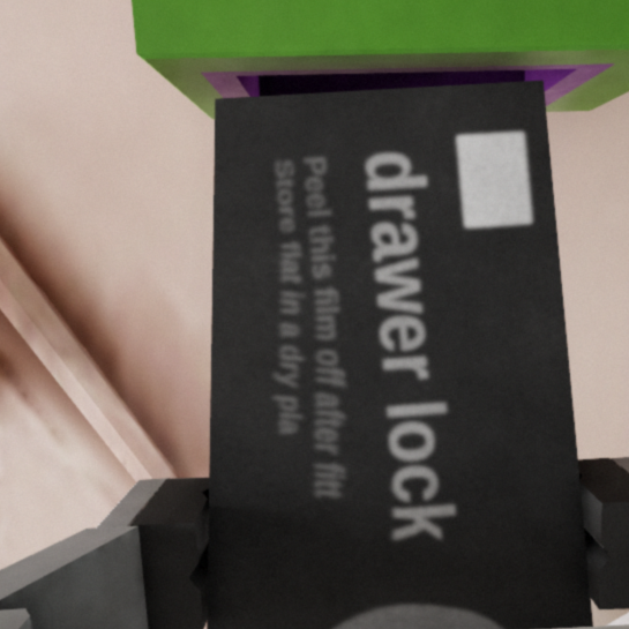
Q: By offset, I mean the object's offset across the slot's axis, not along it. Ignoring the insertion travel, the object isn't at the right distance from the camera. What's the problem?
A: It's too close to the camera.
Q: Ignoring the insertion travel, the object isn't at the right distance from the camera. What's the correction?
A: Move it farther from the camera.
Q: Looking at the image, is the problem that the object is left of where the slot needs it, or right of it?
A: It's left of it.
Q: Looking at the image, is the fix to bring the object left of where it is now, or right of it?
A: The fix is to bring it right.
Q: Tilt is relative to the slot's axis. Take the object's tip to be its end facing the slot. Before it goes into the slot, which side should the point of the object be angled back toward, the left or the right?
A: It should be angled back toward the right.
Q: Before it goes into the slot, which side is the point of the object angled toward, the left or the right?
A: It's angled toward the left.
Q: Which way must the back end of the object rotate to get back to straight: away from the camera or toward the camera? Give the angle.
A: Away from the camera, 10°
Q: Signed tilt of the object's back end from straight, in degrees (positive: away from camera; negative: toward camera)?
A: -10°
